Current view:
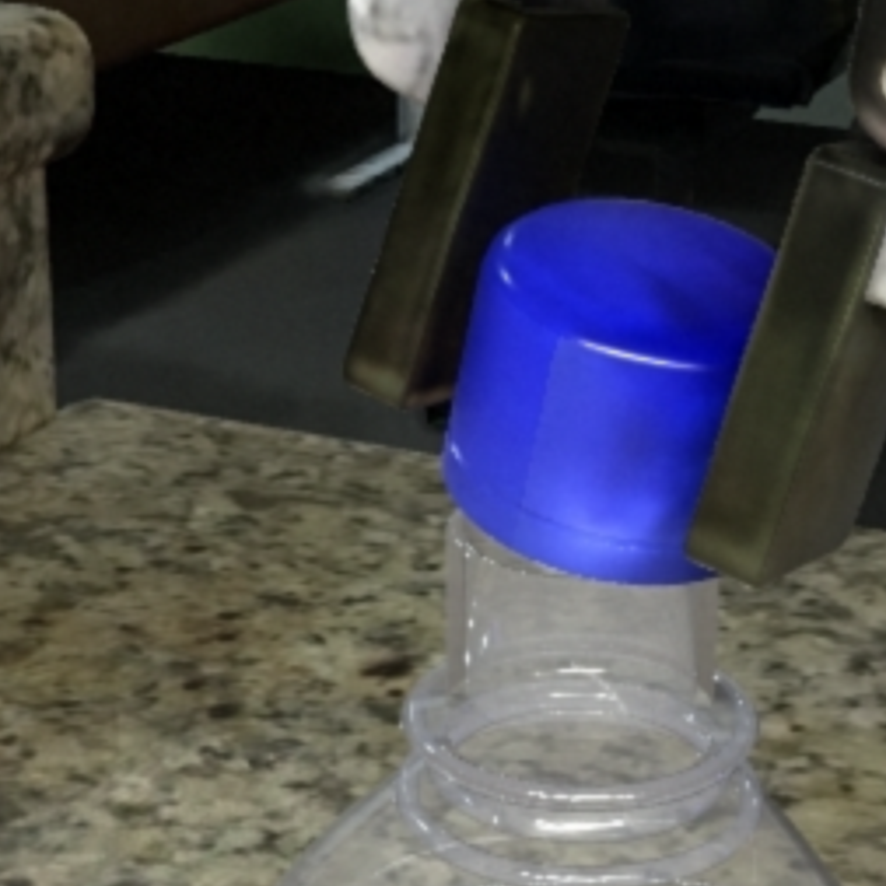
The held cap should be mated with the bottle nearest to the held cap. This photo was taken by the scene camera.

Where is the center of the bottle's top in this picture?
(583, 528)

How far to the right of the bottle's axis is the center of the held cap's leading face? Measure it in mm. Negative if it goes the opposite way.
2.2

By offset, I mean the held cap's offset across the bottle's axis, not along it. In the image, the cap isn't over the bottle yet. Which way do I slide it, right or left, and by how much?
Left, 2.2 mm

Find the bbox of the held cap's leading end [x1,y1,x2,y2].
[440, 399, 773, 588]

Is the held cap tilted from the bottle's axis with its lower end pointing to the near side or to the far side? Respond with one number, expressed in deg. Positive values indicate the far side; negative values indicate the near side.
10

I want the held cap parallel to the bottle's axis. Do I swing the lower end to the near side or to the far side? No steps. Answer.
Near side

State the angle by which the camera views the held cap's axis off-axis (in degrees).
58°

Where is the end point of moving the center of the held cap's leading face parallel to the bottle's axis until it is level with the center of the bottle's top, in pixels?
(606, 535)

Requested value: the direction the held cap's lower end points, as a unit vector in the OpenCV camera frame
[-0.15, 0.87, 0.48]

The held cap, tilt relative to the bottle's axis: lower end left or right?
Left

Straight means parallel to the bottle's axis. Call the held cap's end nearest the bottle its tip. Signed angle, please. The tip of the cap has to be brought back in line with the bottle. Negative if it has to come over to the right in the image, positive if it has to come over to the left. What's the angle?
-9°
